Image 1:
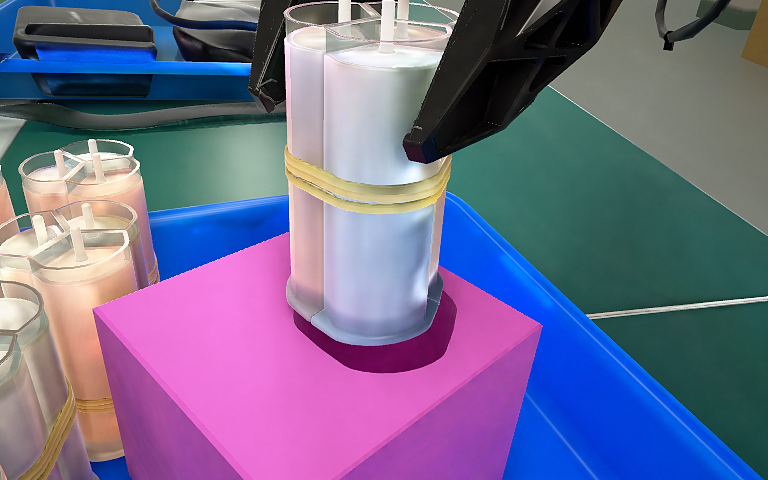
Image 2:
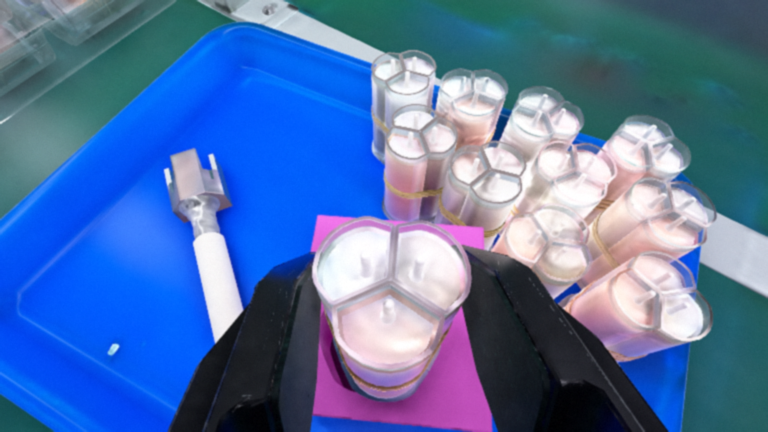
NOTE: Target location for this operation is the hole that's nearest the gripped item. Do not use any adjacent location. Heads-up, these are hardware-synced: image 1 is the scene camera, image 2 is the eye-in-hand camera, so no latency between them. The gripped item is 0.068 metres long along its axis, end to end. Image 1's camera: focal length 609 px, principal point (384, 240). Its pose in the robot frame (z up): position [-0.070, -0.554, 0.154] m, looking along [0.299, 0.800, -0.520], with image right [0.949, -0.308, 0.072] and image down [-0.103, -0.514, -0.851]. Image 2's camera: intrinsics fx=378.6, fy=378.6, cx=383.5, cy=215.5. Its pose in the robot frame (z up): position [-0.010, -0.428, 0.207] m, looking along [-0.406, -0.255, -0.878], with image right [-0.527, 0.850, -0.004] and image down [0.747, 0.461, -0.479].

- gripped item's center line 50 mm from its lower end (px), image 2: (389, 299)
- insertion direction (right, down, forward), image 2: [0.00, 0.48, 0.88]

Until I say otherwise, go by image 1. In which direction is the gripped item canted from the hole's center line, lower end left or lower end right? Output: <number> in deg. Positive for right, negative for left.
1.3
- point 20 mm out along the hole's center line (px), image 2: (367, 322)
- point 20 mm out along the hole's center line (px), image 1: (384, 241)
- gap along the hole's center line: 1.5 mm
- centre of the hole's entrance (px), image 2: (369, 334)
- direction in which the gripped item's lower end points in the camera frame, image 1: [-0.05, 0.85, 0.53]
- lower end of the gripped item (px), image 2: (386, 342)
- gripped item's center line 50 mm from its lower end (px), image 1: (375, 89)
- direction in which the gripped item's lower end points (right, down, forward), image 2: [-0.01, 0.50, 0.87]
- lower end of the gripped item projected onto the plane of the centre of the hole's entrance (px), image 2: (386, 343)

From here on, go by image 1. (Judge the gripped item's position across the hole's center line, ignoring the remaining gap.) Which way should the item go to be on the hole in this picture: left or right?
right

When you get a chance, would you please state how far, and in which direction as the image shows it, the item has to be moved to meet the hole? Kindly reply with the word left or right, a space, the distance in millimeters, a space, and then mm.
right 3.0 mm

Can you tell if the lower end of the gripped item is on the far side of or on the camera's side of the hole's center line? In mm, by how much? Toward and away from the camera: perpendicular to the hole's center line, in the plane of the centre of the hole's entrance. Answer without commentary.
far side, 6.1 mm

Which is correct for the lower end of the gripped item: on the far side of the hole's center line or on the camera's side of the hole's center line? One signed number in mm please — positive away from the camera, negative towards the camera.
6.1
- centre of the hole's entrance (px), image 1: (377, 313)
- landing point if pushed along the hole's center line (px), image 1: (366, 297)
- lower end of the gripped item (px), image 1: (367, 292)

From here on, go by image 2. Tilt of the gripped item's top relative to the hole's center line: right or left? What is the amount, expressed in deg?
right, 0.7 degrees

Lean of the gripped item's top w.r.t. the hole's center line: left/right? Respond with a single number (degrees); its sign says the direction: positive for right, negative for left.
0.7
